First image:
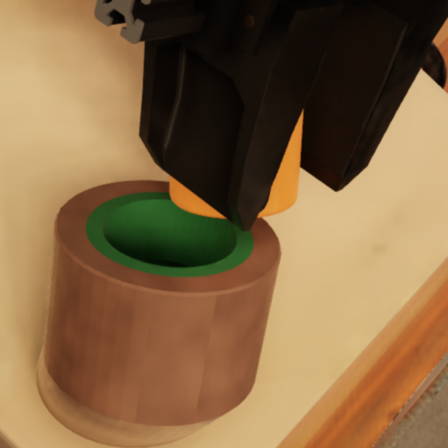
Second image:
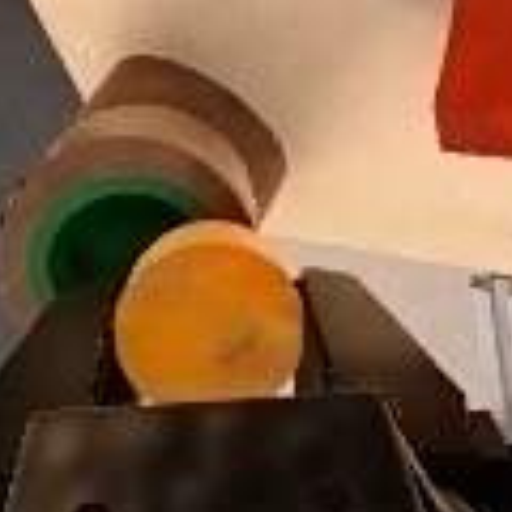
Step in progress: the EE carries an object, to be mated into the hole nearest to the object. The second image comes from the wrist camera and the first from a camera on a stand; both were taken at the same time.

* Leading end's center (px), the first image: (232, 198)
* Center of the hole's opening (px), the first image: (169, 231)
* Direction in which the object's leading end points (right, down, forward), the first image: [-0.03, 0.94, 0.35]
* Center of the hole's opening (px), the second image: (128, 266)
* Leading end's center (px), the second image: (209, 295)
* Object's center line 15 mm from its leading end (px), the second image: (209, 316)
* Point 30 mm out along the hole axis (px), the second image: (105, 341)
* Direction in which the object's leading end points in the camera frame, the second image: [-0.03, -0.12, 0.99]
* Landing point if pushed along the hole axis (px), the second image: (209, 283)
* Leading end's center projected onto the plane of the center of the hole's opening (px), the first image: (228, 220)
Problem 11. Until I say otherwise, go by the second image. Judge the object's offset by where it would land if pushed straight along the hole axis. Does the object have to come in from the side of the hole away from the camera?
Yes
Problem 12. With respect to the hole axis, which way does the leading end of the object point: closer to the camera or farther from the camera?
Farther
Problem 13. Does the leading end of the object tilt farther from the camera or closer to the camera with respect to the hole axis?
Farther
